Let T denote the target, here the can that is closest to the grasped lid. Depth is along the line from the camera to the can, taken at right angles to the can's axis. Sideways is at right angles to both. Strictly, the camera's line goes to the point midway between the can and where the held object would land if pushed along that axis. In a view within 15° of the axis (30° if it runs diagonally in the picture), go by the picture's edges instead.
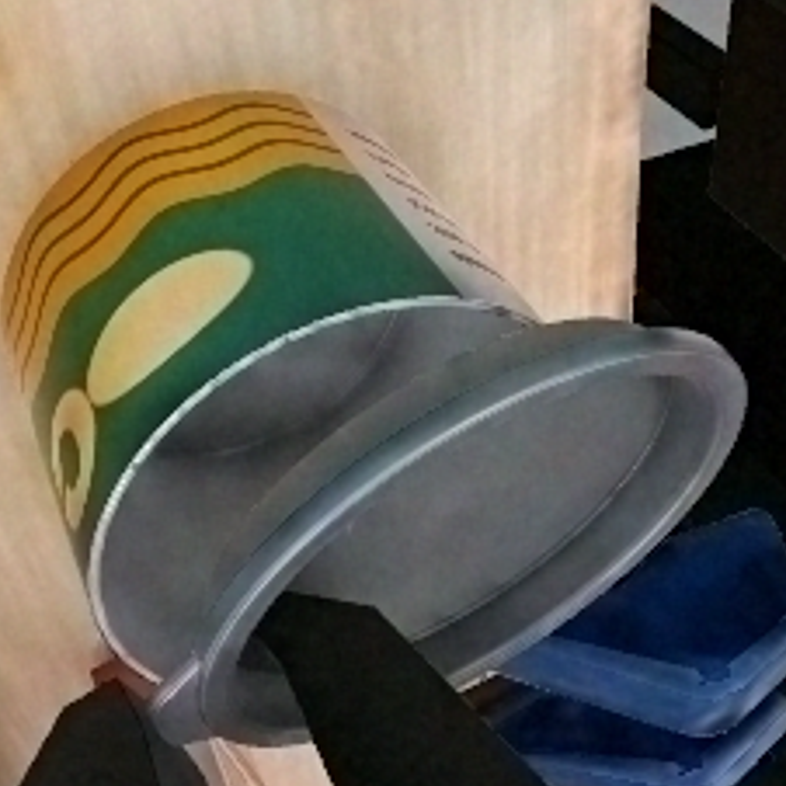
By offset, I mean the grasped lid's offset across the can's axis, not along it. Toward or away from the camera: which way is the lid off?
Toward the camera
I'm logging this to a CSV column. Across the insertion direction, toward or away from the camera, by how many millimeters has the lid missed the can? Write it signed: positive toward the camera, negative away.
5.9
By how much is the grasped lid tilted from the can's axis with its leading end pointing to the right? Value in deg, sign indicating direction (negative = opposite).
-1
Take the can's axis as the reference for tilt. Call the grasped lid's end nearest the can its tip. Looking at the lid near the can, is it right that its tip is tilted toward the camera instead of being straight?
Yes
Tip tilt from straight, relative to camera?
13° toward the camera.
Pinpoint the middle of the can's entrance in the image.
(356, 521)
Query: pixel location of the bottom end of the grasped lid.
(445, 506)
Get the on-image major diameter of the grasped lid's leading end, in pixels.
537 px
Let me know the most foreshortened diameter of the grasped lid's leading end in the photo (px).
214 px
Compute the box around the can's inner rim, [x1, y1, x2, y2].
[102, 306, 582, 695]
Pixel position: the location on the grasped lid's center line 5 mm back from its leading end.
(468, 542)
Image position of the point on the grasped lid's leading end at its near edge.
(385, 390)
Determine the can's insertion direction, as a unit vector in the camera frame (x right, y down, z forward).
[-0.40, -0.60, 0.69]
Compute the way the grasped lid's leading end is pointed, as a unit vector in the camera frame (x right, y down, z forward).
[-0.47, -0.72, 0.51]
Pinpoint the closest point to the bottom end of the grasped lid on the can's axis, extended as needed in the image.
(389, 577)
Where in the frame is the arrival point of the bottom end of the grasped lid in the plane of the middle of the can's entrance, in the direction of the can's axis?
(408, 452)
